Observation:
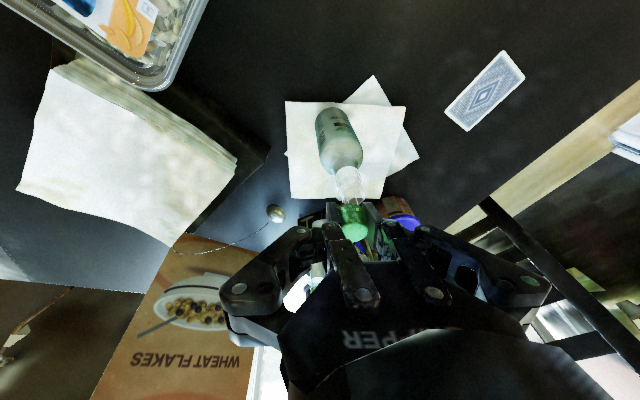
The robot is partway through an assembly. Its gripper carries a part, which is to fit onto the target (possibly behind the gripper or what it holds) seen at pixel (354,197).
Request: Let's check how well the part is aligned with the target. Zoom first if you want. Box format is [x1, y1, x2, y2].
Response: [290, 150, 390, 250]
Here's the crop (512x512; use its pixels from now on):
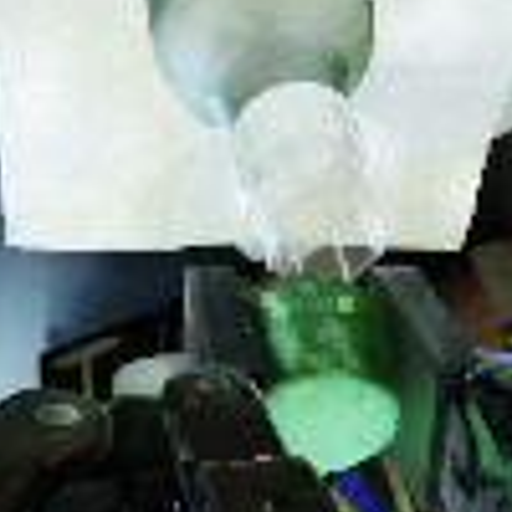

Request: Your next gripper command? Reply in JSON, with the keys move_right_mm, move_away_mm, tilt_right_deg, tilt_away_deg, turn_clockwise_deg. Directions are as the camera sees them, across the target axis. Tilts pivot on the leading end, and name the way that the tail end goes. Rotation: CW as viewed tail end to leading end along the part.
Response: {"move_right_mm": 8.2, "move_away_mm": -2.0, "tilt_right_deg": 1, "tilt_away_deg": 1, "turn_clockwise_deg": 0}
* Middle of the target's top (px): (328, 243)
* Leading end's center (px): (298, 329)
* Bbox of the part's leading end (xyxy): [220, 271, 377, 382]
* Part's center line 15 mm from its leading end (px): (315, 401)
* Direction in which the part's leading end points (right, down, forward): [-0.06, -0.66, 0.75]
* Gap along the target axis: 15.1 mm
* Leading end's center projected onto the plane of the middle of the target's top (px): (282, 265)
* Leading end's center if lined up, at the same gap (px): (347, 307)
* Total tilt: 1°
